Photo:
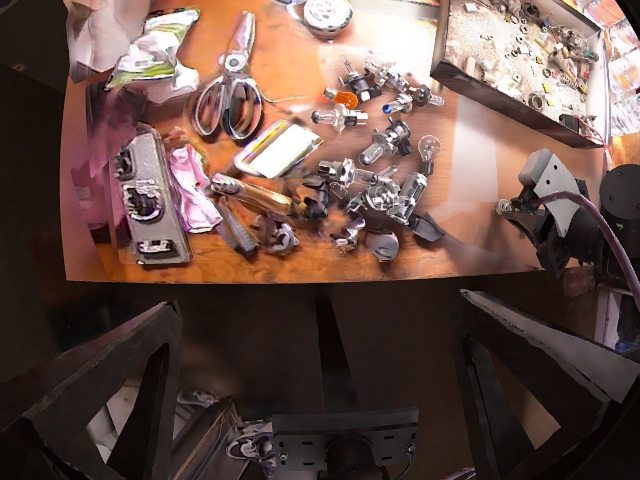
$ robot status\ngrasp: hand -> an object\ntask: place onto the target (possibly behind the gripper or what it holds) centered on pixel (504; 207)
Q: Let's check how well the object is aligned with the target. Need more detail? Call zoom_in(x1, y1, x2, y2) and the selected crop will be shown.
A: zoom_in(460, 150, 560, 250)
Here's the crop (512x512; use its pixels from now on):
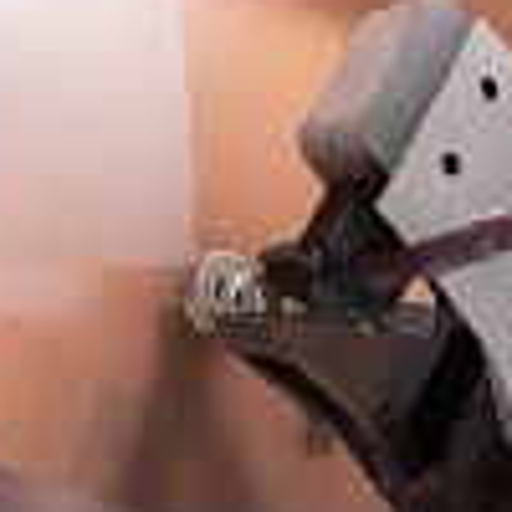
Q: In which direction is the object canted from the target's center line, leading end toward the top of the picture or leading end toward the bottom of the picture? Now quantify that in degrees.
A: Unclear from this view: probably between 12° up and 22° down. A closer look or another angle would help.
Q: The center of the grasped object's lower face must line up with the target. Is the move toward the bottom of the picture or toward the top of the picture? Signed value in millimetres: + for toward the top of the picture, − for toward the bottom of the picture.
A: 3.5
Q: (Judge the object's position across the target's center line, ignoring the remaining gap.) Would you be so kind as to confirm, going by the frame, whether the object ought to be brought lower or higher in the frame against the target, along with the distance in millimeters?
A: Higher, 3.5 mm
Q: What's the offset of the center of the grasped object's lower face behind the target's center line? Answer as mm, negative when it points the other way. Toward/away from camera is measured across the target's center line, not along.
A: -0.6
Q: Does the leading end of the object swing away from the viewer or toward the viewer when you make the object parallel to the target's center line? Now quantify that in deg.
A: Unclear from this view: probably between 27° toward and 6° away. A closer look or another angle would help.
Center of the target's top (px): (228, 292)
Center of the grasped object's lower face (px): (242, 306)
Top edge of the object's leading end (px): (240, 272)
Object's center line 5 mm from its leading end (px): (253, 305)
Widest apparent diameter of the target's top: 82 px
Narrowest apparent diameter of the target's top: 63 px
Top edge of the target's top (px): (226, 251)
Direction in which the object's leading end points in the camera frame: [-0.04, -0.07, 1.00]
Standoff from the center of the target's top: 7.0 mm
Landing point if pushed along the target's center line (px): (227, 306)
